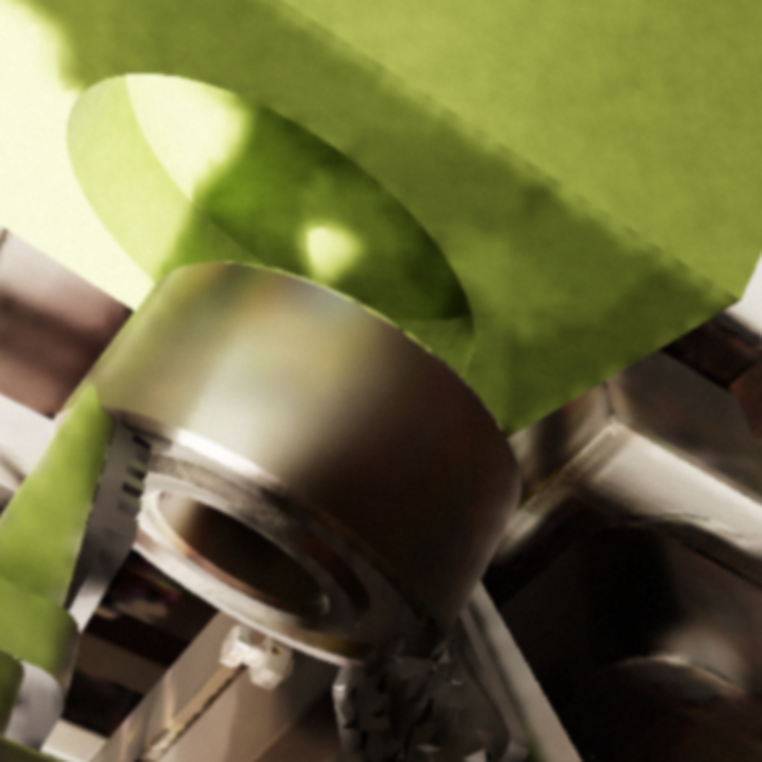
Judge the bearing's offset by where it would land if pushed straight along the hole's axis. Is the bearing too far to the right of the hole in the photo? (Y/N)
Y

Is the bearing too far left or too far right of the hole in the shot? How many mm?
Right, 16.2 mm

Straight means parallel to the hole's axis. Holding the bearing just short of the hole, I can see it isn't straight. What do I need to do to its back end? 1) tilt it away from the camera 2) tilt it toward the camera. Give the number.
1

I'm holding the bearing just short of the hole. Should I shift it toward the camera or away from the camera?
I should shift it toward the camera.

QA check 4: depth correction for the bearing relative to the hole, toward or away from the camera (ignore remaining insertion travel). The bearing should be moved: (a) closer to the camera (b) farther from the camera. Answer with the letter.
a
